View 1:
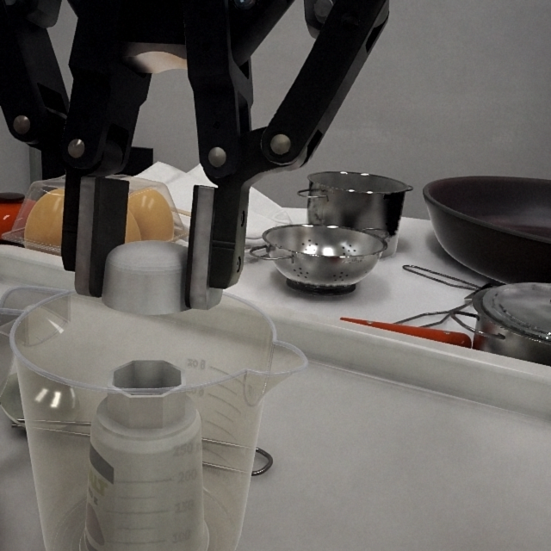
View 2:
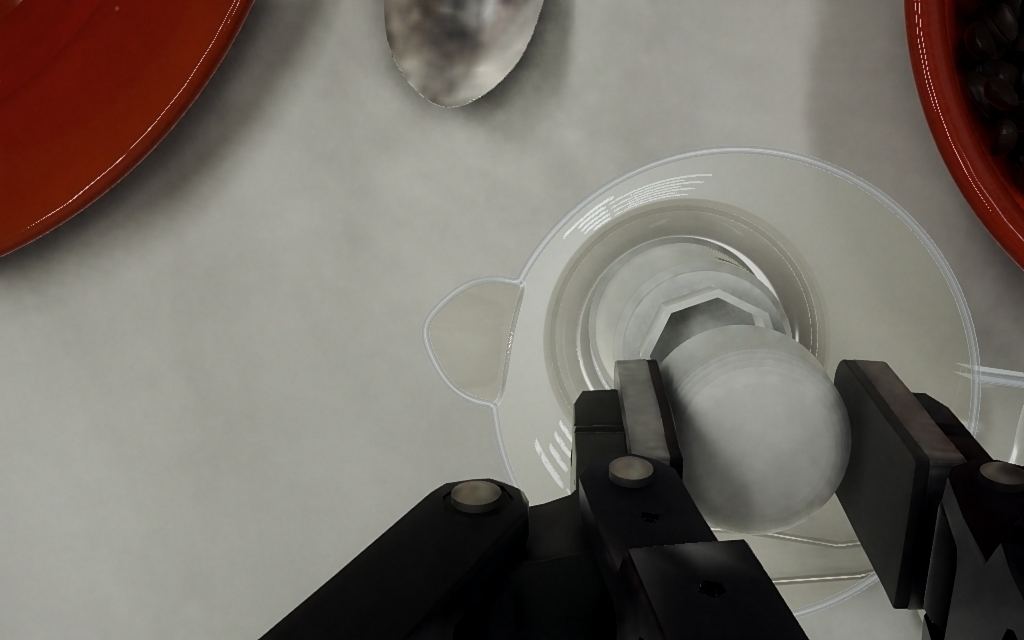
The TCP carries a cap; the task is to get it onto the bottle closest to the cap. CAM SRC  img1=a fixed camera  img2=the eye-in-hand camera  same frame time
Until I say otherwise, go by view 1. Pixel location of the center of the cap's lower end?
(153, 297)

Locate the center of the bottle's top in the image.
(147, 377)

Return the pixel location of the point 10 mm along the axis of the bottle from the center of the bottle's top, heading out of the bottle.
(147, 350)

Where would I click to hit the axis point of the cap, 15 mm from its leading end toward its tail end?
(153, 252)

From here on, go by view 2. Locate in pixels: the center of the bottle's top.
(712, 360)

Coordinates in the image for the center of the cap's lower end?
(738, 422)

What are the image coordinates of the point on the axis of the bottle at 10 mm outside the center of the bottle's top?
(720, 367)

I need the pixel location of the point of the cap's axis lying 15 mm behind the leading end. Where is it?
(757, 446)

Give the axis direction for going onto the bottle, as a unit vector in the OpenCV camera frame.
[0.06, -0.09, 0.99]

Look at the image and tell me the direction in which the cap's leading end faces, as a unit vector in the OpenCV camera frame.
[0.03, -0.13, 0.99]

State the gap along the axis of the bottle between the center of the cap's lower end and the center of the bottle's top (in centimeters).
2.53 cm

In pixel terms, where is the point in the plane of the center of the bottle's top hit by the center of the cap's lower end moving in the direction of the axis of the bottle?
(718, 397)

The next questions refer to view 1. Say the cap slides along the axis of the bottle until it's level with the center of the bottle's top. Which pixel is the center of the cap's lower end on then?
(152, 367)

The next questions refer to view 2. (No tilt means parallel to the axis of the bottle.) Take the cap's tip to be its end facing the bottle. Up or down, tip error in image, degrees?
Up 3°

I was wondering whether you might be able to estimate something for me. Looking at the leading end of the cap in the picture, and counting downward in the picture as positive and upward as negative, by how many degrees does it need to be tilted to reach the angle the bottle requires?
+3°

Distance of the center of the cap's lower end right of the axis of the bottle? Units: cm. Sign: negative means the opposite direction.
+0.11

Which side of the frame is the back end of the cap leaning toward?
Right

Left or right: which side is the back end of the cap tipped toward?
Right

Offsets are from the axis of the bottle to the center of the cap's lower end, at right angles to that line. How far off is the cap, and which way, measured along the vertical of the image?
7.0 mm toward the bottom

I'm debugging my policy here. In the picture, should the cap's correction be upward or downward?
Upward

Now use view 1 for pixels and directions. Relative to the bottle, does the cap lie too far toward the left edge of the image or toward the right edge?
It lies too far toward the right edge.

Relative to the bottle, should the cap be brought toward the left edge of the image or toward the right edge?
It should be brought toward the left edge.
